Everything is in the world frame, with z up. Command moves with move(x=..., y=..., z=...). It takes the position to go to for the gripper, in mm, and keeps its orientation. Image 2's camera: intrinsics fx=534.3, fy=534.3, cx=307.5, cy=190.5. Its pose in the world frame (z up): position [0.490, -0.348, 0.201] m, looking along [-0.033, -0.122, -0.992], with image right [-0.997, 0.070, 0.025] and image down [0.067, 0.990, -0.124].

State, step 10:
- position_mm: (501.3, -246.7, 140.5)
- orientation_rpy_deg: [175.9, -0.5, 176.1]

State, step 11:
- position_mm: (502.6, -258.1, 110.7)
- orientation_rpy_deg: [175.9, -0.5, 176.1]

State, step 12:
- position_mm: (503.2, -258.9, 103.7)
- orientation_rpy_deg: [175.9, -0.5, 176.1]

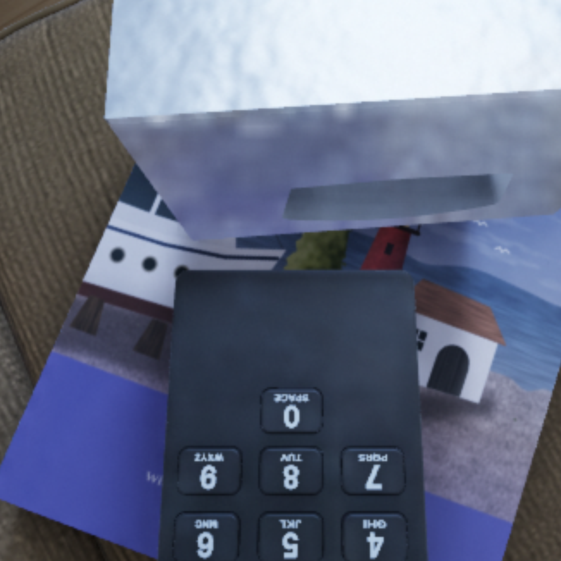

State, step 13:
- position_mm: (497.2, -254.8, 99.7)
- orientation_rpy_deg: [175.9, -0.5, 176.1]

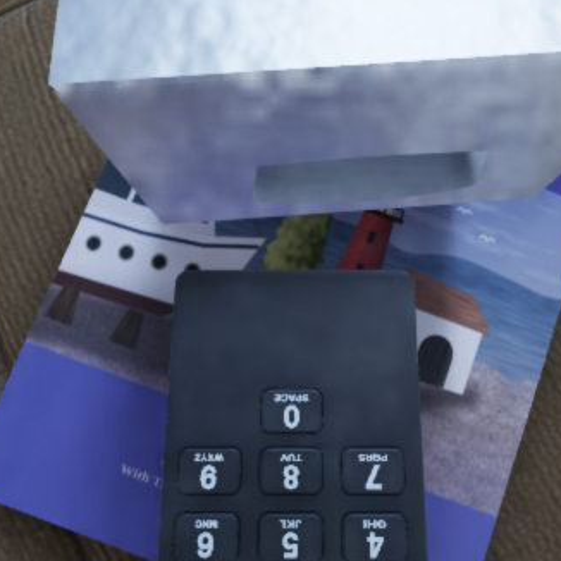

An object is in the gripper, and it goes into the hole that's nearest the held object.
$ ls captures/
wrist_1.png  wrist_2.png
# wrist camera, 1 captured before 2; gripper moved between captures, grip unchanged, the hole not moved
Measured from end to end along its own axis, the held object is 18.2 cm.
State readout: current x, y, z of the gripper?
(497.2, -254.8, 99.7)
